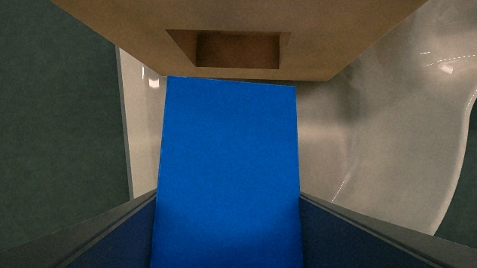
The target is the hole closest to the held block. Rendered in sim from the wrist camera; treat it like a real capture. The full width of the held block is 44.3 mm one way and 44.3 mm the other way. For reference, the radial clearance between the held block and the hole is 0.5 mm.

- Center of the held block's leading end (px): (227, 103)
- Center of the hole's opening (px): (232, 53)
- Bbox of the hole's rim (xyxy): [164, 29, 291, 69]
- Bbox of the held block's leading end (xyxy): [166, 74, 296, 121]
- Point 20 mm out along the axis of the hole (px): (230, 97)
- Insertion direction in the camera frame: [0.05, -1.00, 0.02]
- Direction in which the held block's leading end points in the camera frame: [0.01, -0.97, 0.24]
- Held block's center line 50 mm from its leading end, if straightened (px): (221, 221)
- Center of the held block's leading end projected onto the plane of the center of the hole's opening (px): (229, 49)
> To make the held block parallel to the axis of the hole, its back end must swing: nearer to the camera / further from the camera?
Further
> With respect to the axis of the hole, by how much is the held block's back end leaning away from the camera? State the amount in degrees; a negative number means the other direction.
-12.4
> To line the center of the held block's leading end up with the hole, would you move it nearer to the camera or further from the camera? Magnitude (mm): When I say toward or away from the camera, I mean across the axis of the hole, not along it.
Further, 4 mm
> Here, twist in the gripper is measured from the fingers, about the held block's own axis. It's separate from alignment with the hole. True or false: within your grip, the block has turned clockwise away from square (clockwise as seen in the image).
True
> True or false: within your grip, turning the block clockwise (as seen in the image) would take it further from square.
True
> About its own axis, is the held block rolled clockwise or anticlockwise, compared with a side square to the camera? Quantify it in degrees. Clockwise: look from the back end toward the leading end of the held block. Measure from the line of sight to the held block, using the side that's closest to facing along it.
Clockwise, 5.8°
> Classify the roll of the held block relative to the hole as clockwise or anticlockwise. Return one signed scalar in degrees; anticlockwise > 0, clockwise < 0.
-12.4
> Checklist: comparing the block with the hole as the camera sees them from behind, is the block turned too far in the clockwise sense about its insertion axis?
Yes
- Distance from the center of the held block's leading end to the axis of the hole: 5 mm
